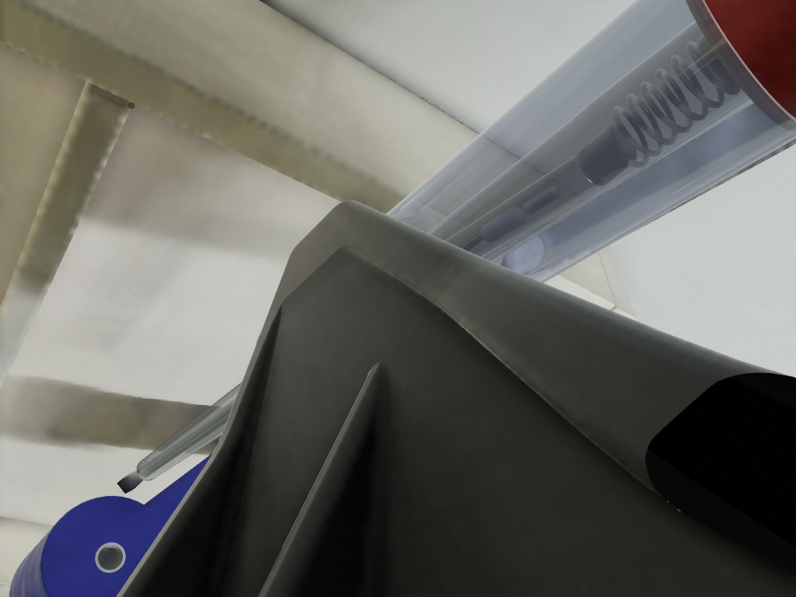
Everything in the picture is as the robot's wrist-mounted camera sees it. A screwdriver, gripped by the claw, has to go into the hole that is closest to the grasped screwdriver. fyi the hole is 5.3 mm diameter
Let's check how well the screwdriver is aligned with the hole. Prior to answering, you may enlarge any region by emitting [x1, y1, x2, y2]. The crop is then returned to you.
[20, 400, 210, 590]
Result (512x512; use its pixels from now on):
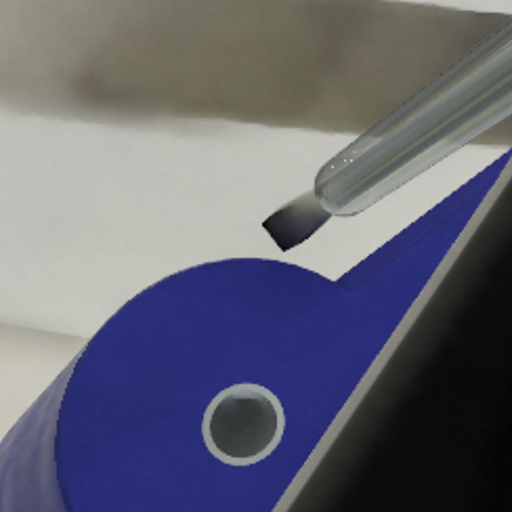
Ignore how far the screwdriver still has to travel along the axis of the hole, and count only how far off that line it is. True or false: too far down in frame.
False
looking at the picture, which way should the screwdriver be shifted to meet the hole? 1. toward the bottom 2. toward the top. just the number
1
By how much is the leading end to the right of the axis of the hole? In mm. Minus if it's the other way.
-5.7
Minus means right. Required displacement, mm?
-5.7 mm
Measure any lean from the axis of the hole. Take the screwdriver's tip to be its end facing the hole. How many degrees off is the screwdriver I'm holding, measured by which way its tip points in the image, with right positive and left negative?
-2°
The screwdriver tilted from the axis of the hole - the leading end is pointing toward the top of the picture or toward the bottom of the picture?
Up
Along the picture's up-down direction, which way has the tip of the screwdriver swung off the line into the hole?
Upward
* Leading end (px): (274, 236)
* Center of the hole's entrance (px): (243, 424)
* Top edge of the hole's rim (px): (252, 391)
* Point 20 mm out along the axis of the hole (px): (323, 359)
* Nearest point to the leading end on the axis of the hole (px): (323, 359)
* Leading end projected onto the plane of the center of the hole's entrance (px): (200, 310)
